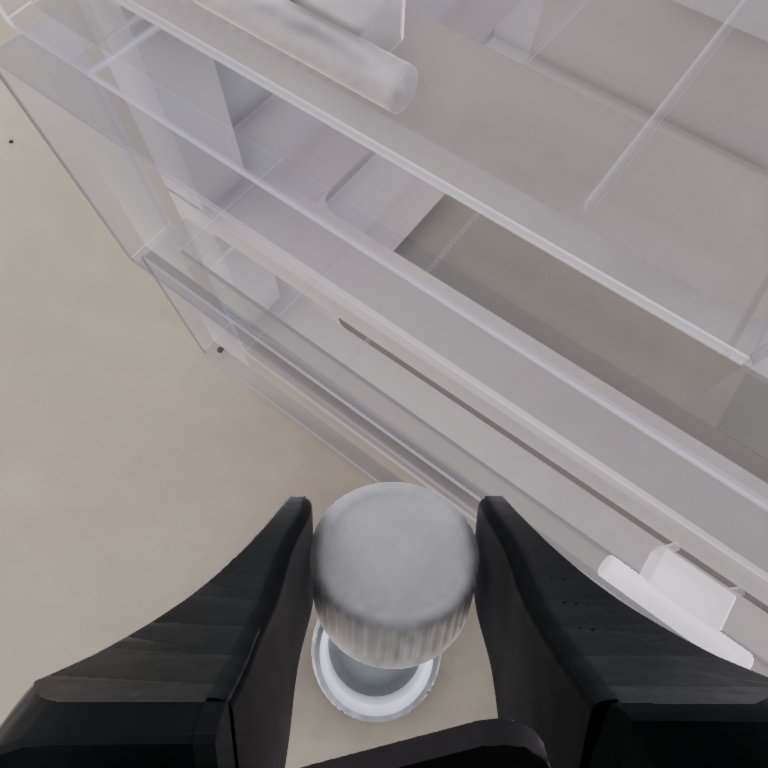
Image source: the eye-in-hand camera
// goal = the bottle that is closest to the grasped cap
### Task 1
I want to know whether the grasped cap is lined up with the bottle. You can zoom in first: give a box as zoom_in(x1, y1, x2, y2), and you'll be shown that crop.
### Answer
zoom_in(210, 330, 640, 760)
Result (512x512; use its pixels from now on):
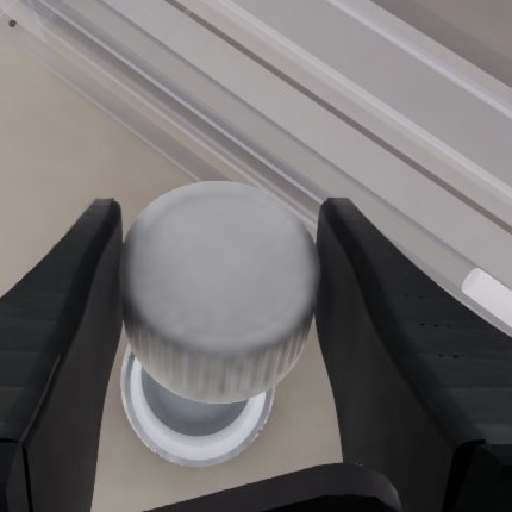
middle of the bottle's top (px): (198, 381)
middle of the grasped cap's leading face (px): (216, 309)
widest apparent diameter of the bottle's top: 165 px
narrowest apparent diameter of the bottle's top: 148 px
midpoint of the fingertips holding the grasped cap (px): (218, 239)
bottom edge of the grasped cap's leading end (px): (219, 405)
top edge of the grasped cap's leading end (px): (214, 232)
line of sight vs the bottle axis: 2°
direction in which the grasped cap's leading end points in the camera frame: [-0.03, 0.76, 0.65]

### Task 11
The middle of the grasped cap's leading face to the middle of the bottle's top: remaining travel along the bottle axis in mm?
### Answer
Can't tell exactly when looking along the axis: roughly 5 to 21 mm. A look from the side would help.
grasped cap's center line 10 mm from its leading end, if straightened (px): (218, 306)

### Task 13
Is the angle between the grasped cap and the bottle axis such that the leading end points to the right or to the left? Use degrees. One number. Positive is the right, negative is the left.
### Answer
-1

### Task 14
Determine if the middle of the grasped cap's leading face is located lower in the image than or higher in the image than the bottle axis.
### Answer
higher

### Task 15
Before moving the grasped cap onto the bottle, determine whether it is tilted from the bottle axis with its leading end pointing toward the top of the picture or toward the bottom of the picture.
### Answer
down
